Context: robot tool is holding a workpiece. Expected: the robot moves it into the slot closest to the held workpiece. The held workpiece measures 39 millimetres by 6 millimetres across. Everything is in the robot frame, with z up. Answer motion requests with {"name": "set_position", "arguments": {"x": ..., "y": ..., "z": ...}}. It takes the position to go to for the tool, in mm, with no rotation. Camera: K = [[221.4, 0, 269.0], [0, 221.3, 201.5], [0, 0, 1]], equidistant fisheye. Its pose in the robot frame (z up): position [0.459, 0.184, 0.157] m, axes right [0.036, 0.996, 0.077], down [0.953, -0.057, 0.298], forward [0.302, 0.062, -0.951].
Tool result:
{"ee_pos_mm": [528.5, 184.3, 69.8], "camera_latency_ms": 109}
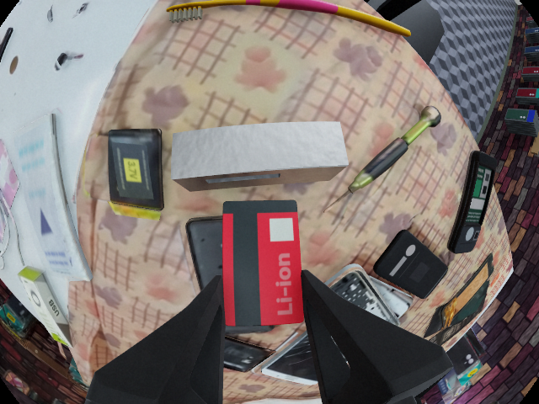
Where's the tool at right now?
[528.5, 184.3, 69.8]

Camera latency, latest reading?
109 ms
